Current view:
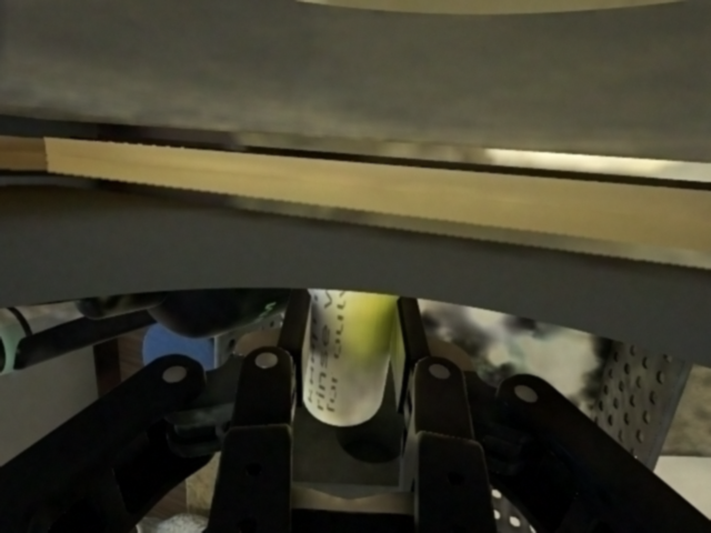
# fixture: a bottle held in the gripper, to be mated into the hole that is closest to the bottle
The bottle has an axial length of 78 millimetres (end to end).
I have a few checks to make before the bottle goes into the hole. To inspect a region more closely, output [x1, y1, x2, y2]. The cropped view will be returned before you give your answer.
[270, 253, 550, 533]
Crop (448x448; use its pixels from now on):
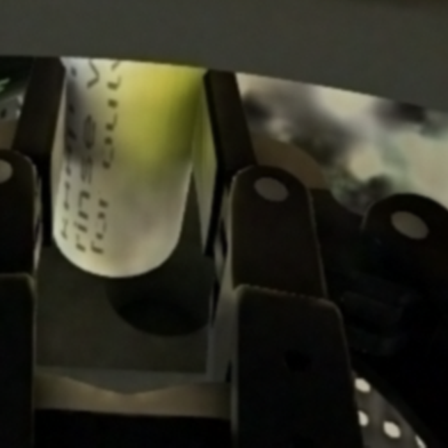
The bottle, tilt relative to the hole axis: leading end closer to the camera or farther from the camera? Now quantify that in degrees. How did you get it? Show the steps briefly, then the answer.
If it were straight, the bottle would be seen about 38° from end-on
It's seen about 42° from end-on
Its tail end leans 42 - 38 = 4° farther from the camera, so its leading end points closer to the camera
Answer: 4° closer
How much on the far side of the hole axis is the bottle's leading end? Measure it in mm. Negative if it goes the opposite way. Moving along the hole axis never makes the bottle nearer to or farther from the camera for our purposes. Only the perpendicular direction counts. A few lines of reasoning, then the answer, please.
Leading end at [115, 233], hole at [164, 281]
Gap along the axis ≈ 21.7 mm
Pushed straight in, it lands at [110, 286]
Its miss has a component of 12.0 px closer to the camera
Scale that way ≈ 3.33 px/mm
Offset = 12.0 / 3.33 = 3.6 mm
Answer: -3.6
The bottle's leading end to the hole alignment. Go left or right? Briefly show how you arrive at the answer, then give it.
Leading end at [115, 233], hole at [164, 281]
Gap along the axis ≈ 21.7 mm
Pushed straight in, it lands at [110, 286]
Its miss has a component of 52.5 px left
Scale that way ≈ 3.72 px/mm
Offset = 52.5 / 3.72 = 14.1 mm
Answer: Right
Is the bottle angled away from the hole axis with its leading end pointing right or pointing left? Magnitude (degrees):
0°
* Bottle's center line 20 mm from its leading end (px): [120, 172]
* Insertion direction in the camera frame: [-0.07, 0.83, 0.55]
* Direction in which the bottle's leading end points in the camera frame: [-0.08, 0.87, 0.48]
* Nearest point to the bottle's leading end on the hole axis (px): [172, 229]
